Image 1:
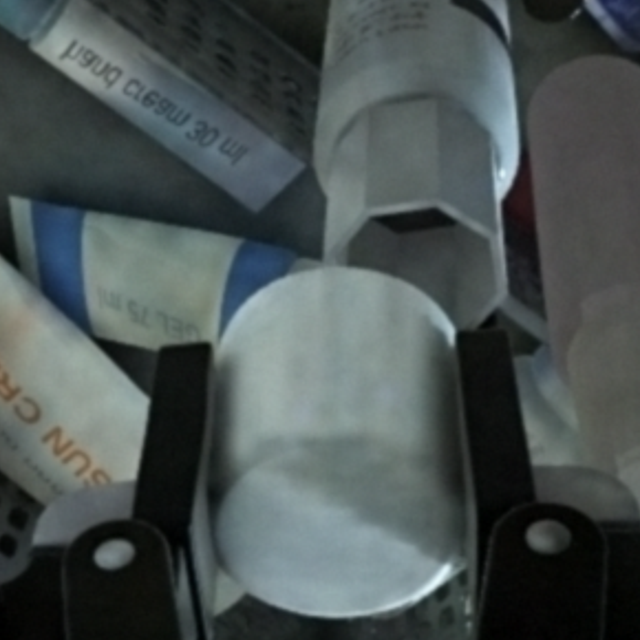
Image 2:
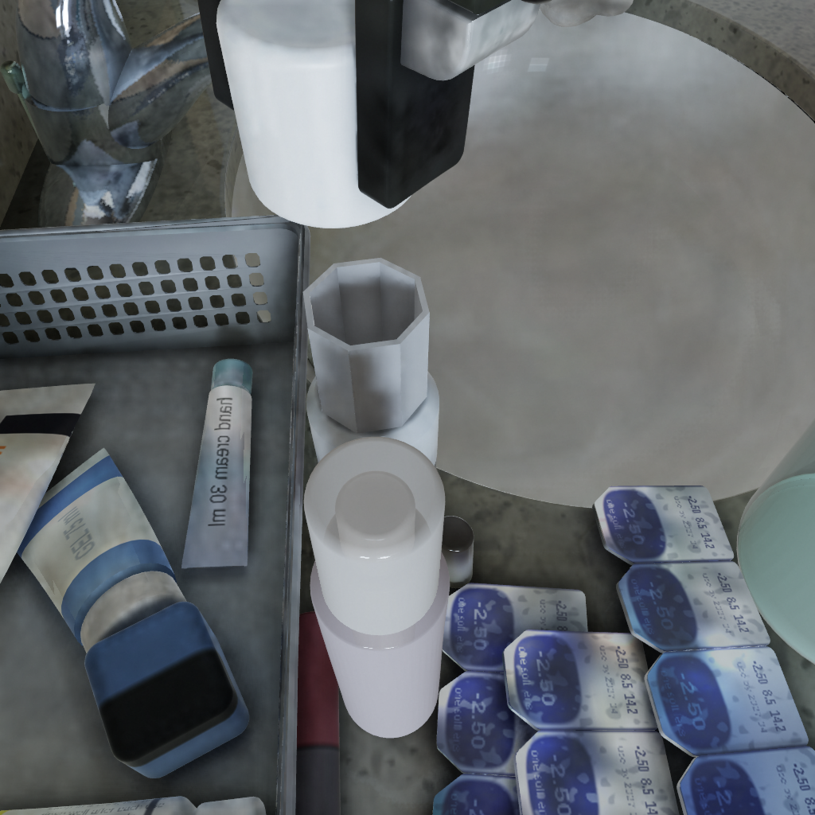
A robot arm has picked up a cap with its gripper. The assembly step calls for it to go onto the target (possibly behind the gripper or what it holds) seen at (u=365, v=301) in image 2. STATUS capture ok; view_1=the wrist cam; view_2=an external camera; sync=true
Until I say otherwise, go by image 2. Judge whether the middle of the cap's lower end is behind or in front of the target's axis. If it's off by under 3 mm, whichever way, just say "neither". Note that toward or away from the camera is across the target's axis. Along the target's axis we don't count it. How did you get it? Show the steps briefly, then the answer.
Image 2: leading end at (336, 174), target at (365, 301)
Image 1: leading end at (340, 360), target at (415, 276)
Let g be the gap along the axis, d the offset away from image 2's camera, and s the offset to the right in image 2
s ≈ -3.9 mm
In image 2 it looks 25.6 mm out along the axis: 0.69 g + 0.72 d + 0.01 s = 25.6
In image 1 it looks 11.7 mm out along the axis: 0.57 g - 0.53 d - 0.63 s = 11.7
Solving: g = 26.1 mm, d = 10.6 mm
Answer: behind
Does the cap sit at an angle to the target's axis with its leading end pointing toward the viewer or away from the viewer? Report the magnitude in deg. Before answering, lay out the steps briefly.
Leading end at (336, 174)
30 mm back along its center line: (322, 26)
If it were straight, that would be at (321, 24)
The difference has a component of 2.2 px toward the viewer
At about 3.03 px/mm, that's 2.2 / 3.03 = 0.7 mm
Its back end leans asin(0.7 / 30) = 1° that way, so its leading end points away from the viewer
Answer: 1 degree away
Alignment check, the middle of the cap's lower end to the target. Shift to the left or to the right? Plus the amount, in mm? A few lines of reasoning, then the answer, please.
Leading end at (336, 174), target at (365, 301)
Gap along the axis ≈ 26.1 mm
Pushed straight on, it lands at (345, 270)
Its miss has a component of 17.3 px to the left
Scale that way ≈ 4.41 px/mm
Offset = 17.3 / 4.41 = 3.9 mm
Answer: 3.9 mm right
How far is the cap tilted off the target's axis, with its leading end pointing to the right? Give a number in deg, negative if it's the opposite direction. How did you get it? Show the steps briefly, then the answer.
Leading end at (336, 174)
30 mm back along its center line: (322, 26)
If it were straight, that would be at (321, 24)
The difference has a component of 0.3 px to the right
At about 6.0 px/mm, that's 0.3 / 6.0 = 0.0 mm
Its back end leans asin(0.0 / 30) = 0° that way
Answer: 0
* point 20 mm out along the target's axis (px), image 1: (415, 355)
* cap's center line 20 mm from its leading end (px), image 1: (337, 455)
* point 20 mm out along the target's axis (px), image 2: (360, 232)
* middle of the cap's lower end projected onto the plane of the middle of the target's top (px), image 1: (346, 256)
